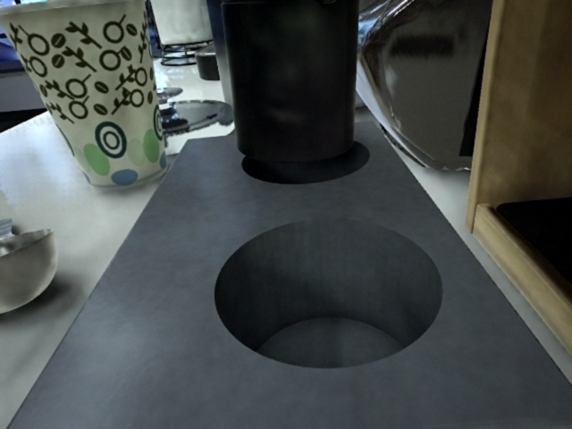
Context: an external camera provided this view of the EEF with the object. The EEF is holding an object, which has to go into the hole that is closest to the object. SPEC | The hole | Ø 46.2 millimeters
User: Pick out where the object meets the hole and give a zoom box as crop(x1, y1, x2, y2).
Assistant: crop(120, 0, 380, 260)
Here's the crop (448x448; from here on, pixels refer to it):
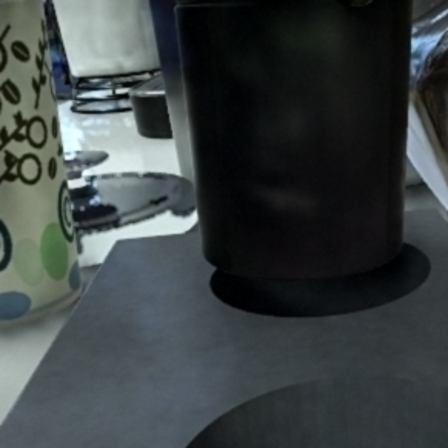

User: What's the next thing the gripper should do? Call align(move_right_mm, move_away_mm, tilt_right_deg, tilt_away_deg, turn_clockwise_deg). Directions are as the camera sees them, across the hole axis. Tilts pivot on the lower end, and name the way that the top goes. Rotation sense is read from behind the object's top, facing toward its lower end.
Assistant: align(3.2, -5.2, -3, -1, 0)
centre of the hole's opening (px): [318, 269]
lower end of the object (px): [301, 245]
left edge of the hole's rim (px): [210, 279]
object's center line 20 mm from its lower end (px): [298, 148]
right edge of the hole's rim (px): [429, 259]
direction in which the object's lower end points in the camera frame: [0.04, 0.87, 0.49]
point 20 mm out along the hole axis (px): [311, 173]
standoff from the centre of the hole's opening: 3.9 mm
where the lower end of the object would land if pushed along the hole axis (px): [303, 262]
